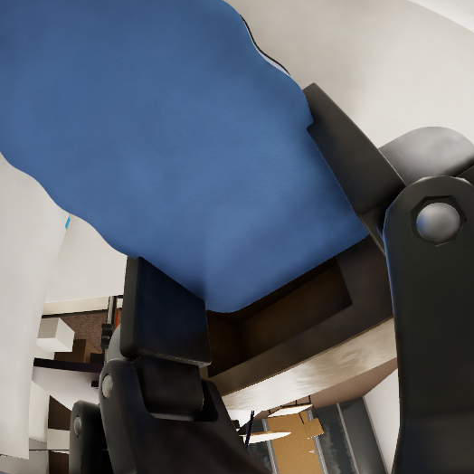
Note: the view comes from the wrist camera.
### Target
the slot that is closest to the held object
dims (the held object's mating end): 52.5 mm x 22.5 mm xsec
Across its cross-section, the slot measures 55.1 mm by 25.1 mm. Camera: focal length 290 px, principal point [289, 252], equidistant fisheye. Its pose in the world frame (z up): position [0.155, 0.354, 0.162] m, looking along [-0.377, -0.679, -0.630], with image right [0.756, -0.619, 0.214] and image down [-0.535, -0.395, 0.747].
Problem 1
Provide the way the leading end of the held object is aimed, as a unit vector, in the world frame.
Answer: [-0.08, -0.98, 0.16]
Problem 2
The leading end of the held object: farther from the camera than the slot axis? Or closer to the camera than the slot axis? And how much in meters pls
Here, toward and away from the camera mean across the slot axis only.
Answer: closer, 0.0041 m
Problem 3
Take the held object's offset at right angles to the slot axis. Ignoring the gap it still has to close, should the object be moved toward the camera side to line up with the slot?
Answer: No
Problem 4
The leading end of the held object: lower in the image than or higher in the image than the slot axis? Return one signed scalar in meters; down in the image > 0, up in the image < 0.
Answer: -0.0199
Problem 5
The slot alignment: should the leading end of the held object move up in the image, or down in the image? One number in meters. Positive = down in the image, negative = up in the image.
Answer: 0.0199
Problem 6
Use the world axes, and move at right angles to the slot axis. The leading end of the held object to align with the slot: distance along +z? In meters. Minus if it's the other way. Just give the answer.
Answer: 0.0094
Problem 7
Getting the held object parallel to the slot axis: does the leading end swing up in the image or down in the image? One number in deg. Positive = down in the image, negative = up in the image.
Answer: -9
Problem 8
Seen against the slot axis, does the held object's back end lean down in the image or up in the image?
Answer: up
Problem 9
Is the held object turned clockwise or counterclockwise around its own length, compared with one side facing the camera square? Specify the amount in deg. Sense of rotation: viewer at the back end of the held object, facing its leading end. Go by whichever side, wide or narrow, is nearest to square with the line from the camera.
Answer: clockwise, 23°
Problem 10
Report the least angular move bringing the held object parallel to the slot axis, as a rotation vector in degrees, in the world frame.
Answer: [9, 0, 4]
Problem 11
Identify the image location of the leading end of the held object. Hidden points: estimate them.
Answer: [293, 249]
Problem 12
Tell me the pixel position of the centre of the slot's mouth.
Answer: [260, 310]
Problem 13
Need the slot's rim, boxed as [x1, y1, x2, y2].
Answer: [202, 227, 354, 379]
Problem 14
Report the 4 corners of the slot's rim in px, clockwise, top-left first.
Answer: [202, 313], [323, 227], [354, 303], [207, 379]
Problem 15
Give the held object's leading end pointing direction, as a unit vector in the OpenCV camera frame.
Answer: [0.58, 0.55, 0.60]
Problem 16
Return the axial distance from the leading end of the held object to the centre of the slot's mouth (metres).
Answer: 0.0033 m
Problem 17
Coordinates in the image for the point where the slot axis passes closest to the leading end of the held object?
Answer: [252, 308]
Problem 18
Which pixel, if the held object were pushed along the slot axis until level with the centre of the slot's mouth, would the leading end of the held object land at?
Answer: [300, 254]
